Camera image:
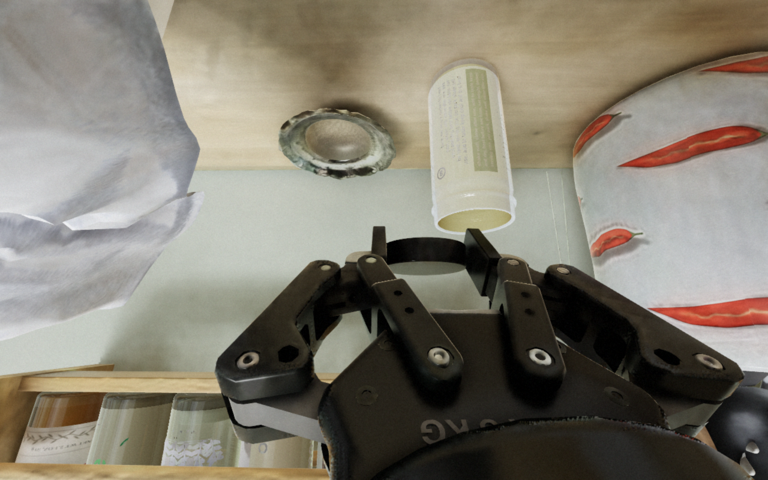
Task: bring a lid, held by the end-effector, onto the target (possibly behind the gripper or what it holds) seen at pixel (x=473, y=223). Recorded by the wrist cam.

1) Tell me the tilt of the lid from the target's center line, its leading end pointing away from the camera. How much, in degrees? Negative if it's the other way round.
-1.0
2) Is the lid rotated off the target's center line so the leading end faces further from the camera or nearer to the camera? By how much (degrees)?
1.0° nearer
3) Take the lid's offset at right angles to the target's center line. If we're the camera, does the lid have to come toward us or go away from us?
toward us
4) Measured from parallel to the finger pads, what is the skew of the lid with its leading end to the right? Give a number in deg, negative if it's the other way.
0.1
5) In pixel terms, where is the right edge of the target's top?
(515, 220)
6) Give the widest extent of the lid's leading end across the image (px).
85
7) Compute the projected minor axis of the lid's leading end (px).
20
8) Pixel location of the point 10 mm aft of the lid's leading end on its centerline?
(422, 264)
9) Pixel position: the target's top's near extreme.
(476, 207)
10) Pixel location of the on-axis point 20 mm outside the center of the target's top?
(476, 256)
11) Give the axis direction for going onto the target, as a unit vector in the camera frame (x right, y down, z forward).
[0.01, -0.96, 0.29]
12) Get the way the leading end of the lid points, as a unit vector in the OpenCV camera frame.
[0.01, -0.96, 0.27]
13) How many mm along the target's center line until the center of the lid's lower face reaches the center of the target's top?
13.0 mm
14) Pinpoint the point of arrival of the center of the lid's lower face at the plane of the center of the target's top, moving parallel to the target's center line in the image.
(421, 228)
